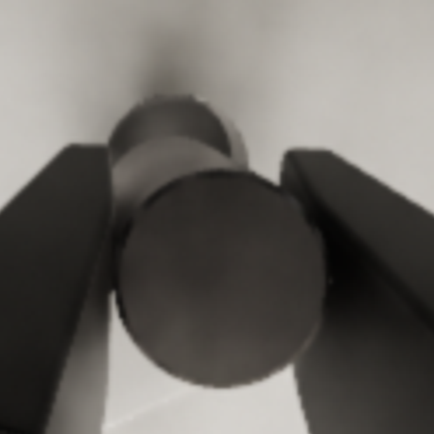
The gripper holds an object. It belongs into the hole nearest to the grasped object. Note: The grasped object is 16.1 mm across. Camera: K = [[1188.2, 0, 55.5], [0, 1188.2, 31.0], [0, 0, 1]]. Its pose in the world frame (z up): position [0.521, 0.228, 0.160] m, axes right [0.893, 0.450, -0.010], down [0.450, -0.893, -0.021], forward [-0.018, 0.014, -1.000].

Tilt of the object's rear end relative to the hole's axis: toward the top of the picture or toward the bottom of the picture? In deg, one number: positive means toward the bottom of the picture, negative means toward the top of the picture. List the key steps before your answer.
Leading end at [172, 206]
30 mm back along its center line: [197, 242]
If it were straight, that would be at [202, 248]
The difference has a component of 5.5 px toward the top of the picture
At about 11.19 px/mm, that's 5.5 / 11.19 = 0.5 mm
Its rear end leans asin(0.5 / 30) = 1° that way, so its leading end points toward the bottom of the picture
Final answer: -1
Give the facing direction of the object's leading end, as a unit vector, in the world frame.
[0.02, -0.01, -1.00]
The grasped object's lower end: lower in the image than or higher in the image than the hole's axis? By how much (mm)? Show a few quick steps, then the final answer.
Leading end at [172, 206], hole at [175, 166]
Gap along the axis ≈ 2.6 mm
Pushed straight in, it lands at [170, 203]
Its miss has a component of 36.8 px toward the bottom of the picture
Scale that way ≈ 8.56 px/mm
Offset = 36.8 / 8.56 = 4.3 mm
Final answer: Lower, 4.3 mm
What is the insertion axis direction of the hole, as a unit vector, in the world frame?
[0.00, 0.00, -1.00]
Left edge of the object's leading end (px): [102, 206]
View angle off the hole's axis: 7 deg
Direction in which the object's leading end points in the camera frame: [0.02, 0.04, 1.00]
